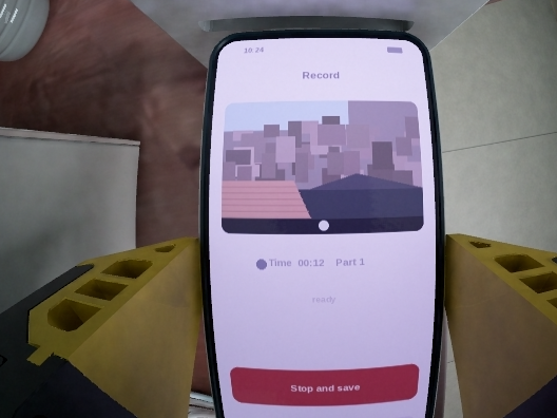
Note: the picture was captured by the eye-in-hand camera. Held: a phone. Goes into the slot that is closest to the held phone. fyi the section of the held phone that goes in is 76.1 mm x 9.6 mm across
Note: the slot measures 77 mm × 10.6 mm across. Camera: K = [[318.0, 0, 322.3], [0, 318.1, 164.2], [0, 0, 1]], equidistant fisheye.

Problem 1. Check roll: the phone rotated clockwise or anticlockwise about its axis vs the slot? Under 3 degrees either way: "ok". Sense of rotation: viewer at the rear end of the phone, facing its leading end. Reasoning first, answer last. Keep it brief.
Across its leading end, its midline runs from [229, 36] to [411, 36]
Matched to the slot, that would run from [229, 35] to [410, 37]
So it's rolled about 2° anticlockwise
Answer: ok
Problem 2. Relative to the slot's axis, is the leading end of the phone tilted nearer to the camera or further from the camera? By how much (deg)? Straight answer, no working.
Further, 10 degrees
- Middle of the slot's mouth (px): [305, 22]
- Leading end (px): [320, 32]
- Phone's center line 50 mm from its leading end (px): [322, 177]
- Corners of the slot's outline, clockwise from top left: [195, 21], [416, 21], [407, 32], [204, 32]
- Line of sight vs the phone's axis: 58 degrees
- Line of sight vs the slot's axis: 66 degrees
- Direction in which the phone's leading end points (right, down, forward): [-0.01, -0.99, 0.15]
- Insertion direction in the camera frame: [0.00, -1.00, -0.02]
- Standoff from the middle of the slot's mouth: 4.4 mm
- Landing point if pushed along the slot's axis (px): [320, 21]
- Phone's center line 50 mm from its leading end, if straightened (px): [321, 177]
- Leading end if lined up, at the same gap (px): [305, 33]
